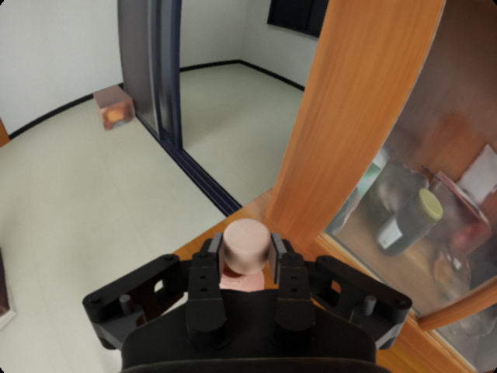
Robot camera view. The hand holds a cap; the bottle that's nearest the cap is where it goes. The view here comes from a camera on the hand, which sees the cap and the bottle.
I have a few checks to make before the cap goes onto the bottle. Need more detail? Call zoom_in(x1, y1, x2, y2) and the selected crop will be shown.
zoom_in(210, 220, 320, 330)
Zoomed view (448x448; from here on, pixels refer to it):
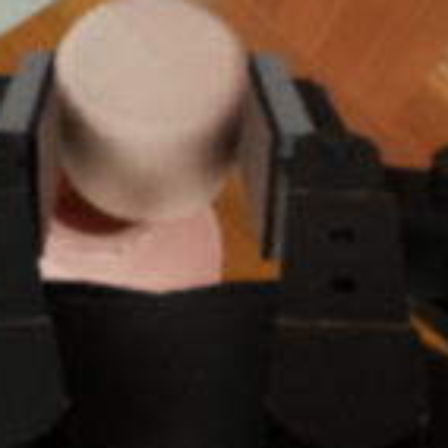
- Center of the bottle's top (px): (98, 174)
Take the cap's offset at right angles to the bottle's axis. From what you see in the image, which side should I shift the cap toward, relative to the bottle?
The left
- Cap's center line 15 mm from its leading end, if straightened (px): (160, 113)
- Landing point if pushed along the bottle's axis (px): (142, 166)
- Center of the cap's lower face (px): (149, 146)
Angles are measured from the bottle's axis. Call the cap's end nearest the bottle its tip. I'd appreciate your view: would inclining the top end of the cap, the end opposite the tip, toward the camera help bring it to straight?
Yes
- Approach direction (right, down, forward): [-0.14, 0.67, 0.73]
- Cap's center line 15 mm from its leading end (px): (151, 101)
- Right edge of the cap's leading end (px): (236, 161)
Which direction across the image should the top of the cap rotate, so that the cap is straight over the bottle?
Right
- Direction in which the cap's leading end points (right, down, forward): [-0.03, 0.79, 0.61]
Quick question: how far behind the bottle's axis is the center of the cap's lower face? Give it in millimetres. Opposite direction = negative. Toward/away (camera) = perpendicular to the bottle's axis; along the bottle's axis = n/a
4.2
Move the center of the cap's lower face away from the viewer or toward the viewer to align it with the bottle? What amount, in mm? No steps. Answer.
4.2 mm toward
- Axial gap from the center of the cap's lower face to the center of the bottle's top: 10.5 mm
